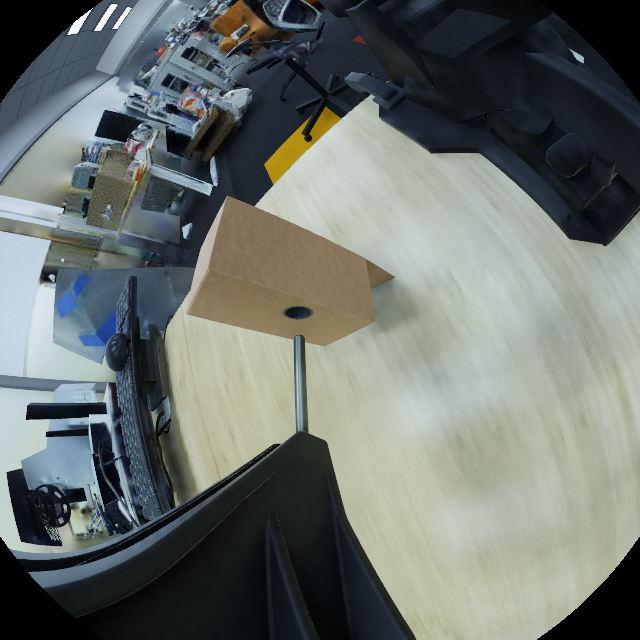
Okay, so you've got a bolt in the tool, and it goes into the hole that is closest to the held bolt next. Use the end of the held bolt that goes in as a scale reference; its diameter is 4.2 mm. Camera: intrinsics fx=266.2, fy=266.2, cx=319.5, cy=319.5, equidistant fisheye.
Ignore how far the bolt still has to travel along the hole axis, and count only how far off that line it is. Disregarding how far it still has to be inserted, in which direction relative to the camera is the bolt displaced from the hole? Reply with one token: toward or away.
toward

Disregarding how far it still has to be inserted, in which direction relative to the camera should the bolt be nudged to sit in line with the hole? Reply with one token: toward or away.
away
